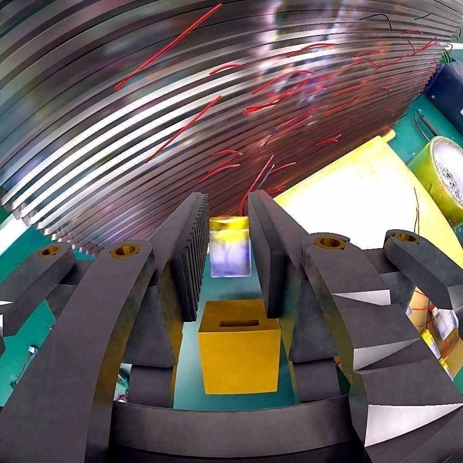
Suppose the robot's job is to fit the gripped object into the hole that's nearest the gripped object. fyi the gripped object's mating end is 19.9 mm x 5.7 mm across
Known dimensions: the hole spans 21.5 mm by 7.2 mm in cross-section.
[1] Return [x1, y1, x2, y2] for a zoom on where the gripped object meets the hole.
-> [40, 130, 310, 400]
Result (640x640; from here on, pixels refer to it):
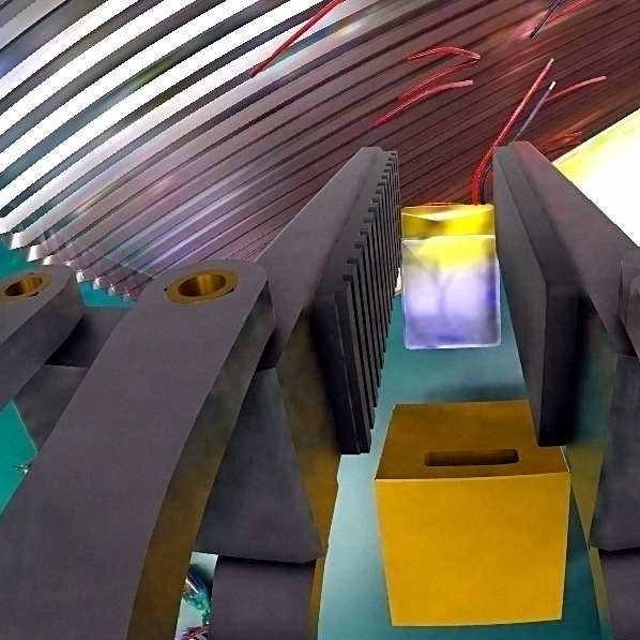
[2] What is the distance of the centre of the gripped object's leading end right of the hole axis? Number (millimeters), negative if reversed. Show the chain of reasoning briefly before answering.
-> Leading end at (452, 345), hole at (471, 458)
Gap along the axis ≈ 28.1 mm
Pushed straight in, it lands at (457, 462)
Its miss has a component of 13.8 px left
Scale that way ≈ 4.43 px/mm
Offset = 13.8 / 4.43 = 3.1 mm
Answer: -3.1
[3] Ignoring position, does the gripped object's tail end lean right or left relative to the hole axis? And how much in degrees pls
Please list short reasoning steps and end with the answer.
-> Leading end at (452, 345)
50 mm back along its center line: (443, 102)
If it were straight, that would be at (443, 102)
The difference has a component of 0.2 px right
At about 4.98 px/mm, that's 0.2 / 4.98 = 0.0 mm
Its tail end leans asin(0.0 / 50) = 0° that way
Answer: 0°
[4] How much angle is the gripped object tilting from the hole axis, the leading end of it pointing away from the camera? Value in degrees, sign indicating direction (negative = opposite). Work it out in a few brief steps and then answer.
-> If it were straight, the gripped object would be seen about 73° from end-on
It's seen about 73° from end-on
Its tail end leans 73 - 73 = 0°
Answer: 0
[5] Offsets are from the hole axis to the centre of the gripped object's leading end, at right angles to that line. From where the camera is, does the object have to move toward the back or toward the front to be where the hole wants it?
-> back
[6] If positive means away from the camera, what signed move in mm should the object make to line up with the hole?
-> +1.7 mm
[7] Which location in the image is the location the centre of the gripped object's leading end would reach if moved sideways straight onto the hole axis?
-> (467, 342)
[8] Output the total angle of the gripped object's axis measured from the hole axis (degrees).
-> 0
